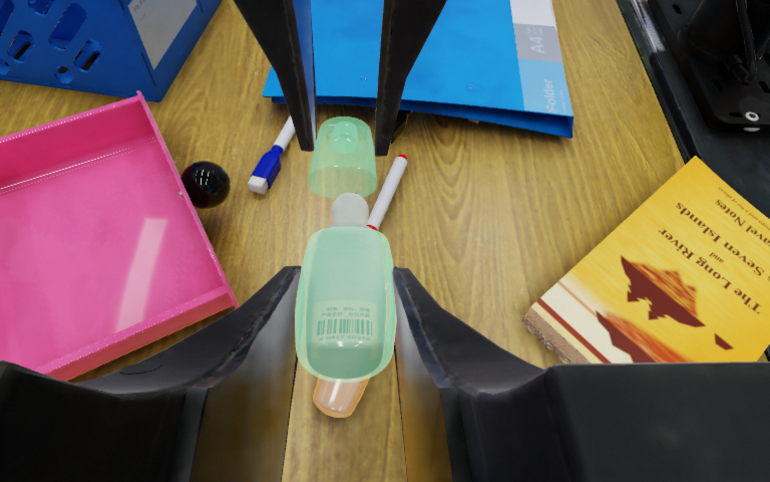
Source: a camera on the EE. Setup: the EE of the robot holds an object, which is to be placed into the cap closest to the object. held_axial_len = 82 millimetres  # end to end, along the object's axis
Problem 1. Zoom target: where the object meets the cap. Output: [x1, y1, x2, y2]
[280, 140, 450, 310]
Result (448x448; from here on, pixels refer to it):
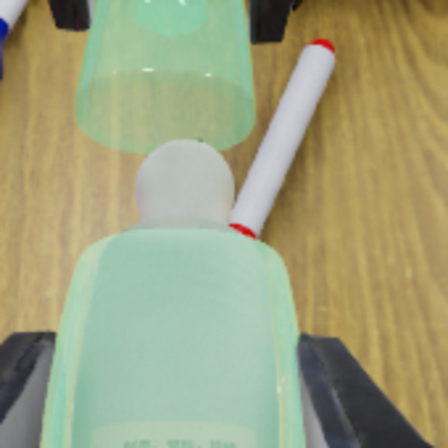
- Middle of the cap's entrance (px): (165, 114)
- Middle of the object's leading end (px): (187, 140)
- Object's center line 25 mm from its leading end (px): (183, 239)
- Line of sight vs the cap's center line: 38.4°
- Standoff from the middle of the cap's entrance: 1.9 mm
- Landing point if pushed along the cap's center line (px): (187, 132)
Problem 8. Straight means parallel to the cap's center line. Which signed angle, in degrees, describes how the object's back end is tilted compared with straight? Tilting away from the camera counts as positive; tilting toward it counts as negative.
-10.3°
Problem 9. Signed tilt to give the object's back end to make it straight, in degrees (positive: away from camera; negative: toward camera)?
+10.3°
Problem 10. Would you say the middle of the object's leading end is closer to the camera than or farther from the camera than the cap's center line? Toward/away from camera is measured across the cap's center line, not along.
Farther
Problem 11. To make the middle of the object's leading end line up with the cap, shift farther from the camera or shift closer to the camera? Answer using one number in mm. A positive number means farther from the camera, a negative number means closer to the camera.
-3.0
